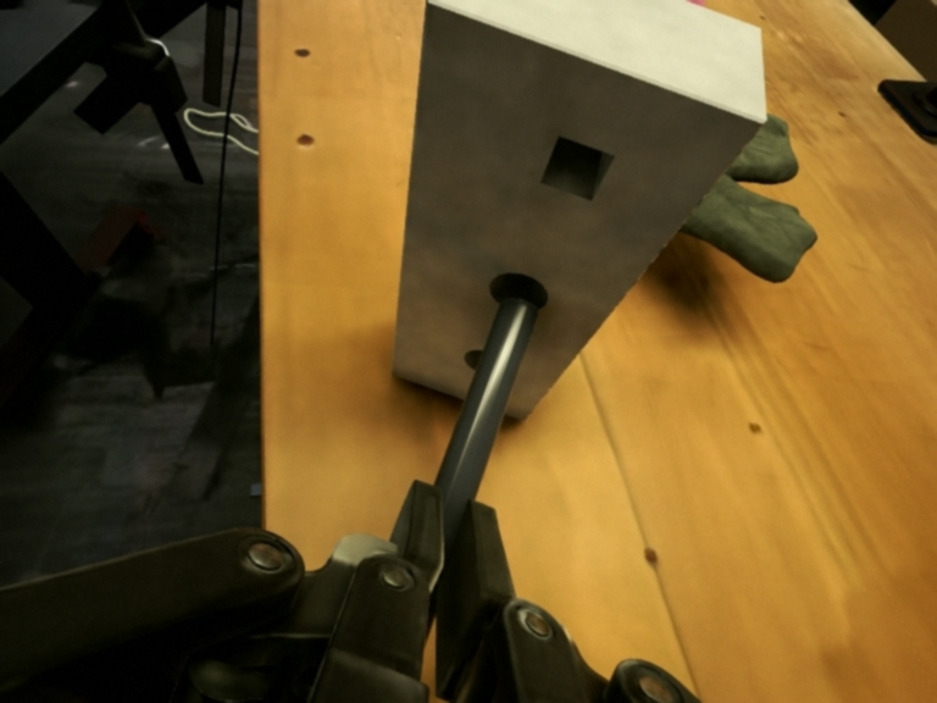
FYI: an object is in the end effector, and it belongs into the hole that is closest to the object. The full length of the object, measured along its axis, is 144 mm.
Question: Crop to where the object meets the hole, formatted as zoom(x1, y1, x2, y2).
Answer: zoom(430, 250, 630, 450)
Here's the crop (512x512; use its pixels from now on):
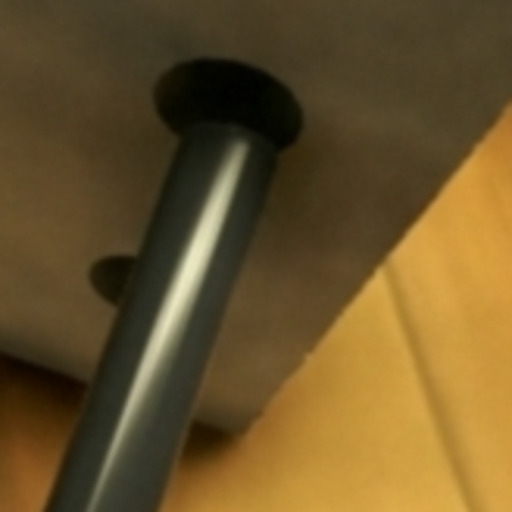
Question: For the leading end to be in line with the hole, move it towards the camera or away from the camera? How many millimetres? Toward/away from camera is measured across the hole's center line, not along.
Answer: towards, 1 mm
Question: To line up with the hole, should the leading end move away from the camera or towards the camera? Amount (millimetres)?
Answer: towards, 1 mm
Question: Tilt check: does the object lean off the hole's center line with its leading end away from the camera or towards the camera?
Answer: towards
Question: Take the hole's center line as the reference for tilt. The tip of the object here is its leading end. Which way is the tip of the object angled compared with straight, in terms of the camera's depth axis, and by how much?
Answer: Toward the camera, 14°
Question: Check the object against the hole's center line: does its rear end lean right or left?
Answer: left
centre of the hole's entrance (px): (227, 110)
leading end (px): (234, 137)
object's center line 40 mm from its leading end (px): (116, 478)
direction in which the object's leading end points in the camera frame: [0.33, -0.90, 0.28]
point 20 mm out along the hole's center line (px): (184, 255)
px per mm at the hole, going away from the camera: 5.6
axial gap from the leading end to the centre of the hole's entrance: 3 mm
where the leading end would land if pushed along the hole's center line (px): (240, 118)
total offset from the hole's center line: 2 mm
